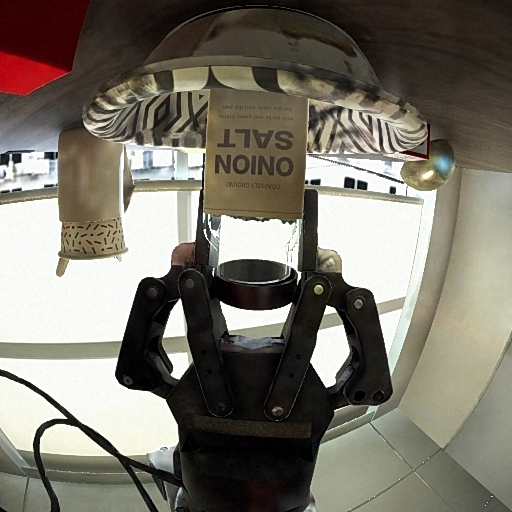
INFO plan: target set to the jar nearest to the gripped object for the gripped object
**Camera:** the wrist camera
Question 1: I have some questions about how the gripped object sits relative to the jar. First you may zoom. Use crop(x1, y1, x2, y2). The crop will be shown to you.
crop(190, 180, 350, 340)
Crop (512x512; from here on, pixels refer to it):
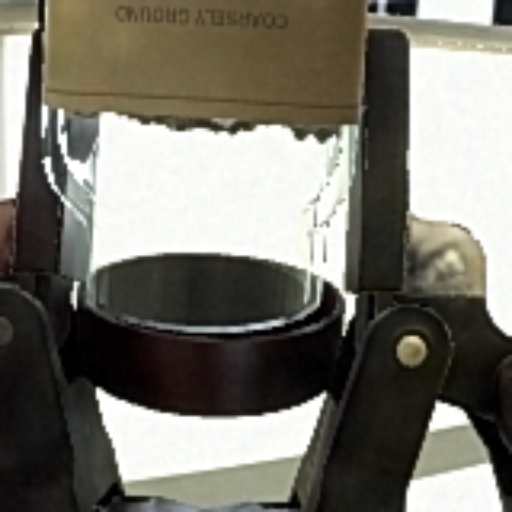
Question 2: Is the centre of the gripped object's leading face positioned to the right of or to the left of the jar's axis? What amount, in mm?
Right, 2.1 mm
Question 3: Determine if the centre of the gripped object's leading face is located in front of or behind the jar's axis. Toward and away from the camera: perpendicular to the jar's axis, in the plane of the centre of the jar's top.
Behind
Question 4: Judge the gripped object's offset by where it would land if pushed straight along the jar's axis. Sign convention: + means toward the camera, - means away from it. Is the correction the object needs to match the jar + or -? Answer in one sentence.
The correction is +.
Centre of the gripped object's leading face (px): (211, 290)
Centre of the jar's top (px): (198, 286)
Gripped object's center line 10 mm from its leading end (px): (208, 346)
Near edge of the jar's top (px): (194, 332)
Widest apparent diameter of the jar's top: 247 px
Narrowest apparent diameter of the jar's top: 79 px
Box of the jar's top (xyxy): [74, 251, 321, 332]
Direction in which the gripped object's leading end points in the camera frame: [0.05, -0.96, -0.27]
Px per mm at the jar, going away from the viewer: 2.1
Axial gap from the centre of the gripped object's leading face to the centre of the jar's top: 2.4 mm
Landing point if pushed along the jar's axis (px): (212, 276)
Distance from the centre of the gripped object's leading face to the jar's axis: 5.8 mm
